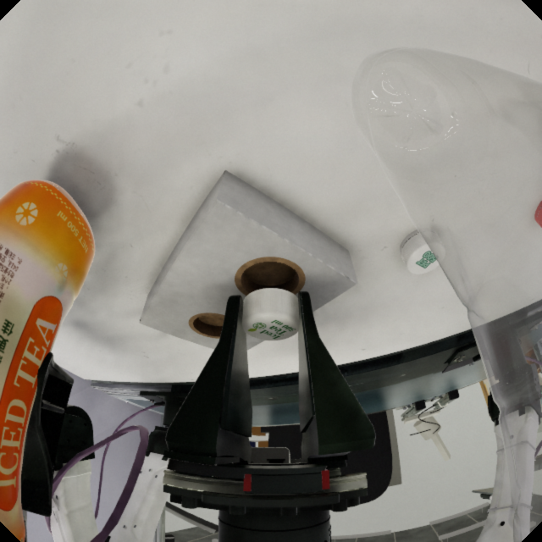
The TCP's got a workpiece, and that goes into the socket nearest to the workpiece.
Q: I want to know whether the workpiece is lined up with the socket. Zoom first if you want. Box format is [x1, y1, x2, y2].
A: [210, 250, 330, 370]
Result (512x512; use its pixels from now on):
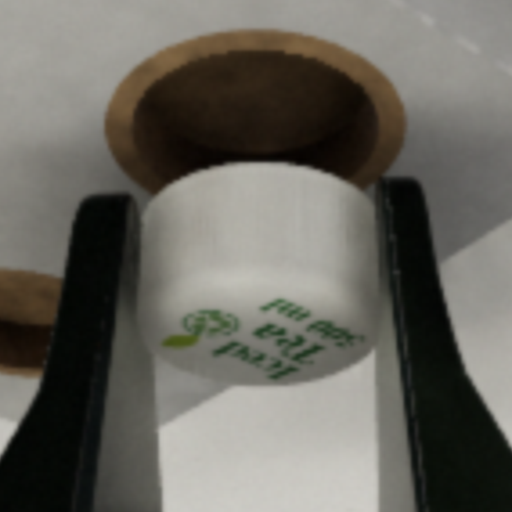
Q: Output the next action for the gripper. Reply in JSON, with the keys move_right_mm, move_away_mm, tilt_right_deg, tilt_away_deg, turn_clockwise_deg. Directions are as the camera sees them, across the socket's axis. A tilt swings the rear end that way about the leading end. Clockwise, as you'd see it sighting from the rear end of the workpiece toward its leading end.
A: {"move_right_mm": -0.6, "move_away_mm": -7.9, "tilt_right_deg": 1, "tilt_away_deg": -1, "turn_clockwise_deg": 0}
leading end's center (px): (261, 232)
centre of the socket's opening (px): (255, 135)
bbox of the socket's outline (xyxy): [131, 50, 379, 205]
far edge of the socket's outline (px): (256, 206)
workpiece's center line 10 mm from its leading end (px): (260, 301)
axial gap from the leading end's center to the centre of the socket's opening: 10 mm
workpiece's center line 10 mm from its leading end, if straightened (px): (261, 300)
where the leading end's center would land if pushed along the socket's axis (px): (260, 172)
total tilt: 1.2 deg
